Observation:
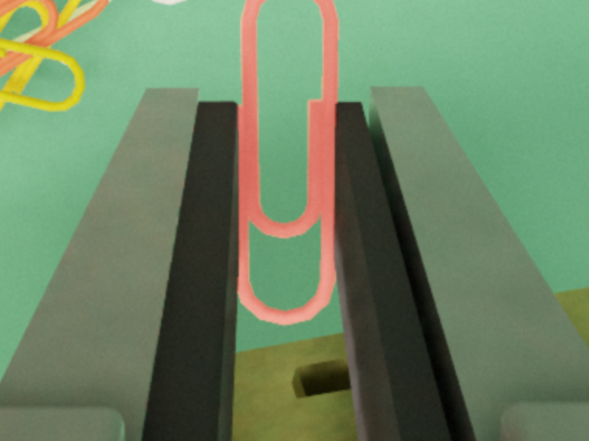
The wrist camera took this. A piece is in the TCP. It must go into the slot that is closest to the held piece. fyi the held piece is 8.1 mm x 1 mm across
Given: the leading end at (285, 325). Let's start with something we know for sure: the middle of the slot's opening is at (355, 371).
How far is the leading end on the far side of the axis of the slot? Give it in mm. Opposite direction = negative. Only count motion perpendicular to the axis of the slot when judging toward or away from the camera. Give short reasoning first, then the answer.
Leading end at (285, 325), slot at (355, 371)
Gap along the axis ≈ 6.1 mm
Pushed straight in, it lands at (303, 381)
Its miss has a component of 6.5 px away from the camera
Scale that way ≈ 8.53 px/mm
Offset = 6.5 / 8.53 = 0.8 mm
Answer: 0.8
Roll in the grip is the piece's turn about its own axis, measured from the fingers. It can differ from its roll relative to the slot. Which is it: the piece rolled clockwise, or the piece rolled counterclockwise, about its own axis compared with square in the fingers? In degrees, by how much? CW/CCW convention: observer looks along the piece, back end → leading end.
Clockwise, 1°
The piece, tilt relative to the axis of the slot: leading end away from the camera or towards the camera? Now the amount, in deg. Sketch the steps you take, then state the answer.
If it were straight, the piece would be seen about 51° from end-on
It's seen about 66° from end-on
Its back end leans 66 - 51 = 15° away from the camera, so its leading end points towards the camera
Answer: Towards, 15°
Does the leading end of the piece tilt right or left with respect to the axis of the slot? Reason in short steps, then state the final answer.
Leading end at (285, 325)
20 mm back along its center line: (283, 76)
If it were straight, that would be at (213, 110)
The difference has a component of 77.7 px right
At about 13.77 px/mm, that's 77.7 / 13.77 = 5.6 mm
Its back end leans asin(5.6 / 20) = 16° that way, so its leading end points left
Answer: Left
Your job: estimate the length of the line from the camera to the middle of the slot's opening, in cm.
8.9 cm
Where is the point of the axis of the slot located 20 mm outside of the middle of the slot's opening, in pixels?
(294, 168)
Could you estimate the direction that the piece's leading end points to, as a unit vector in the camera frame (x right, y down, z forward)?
[0.01, 0.98, 0.20]
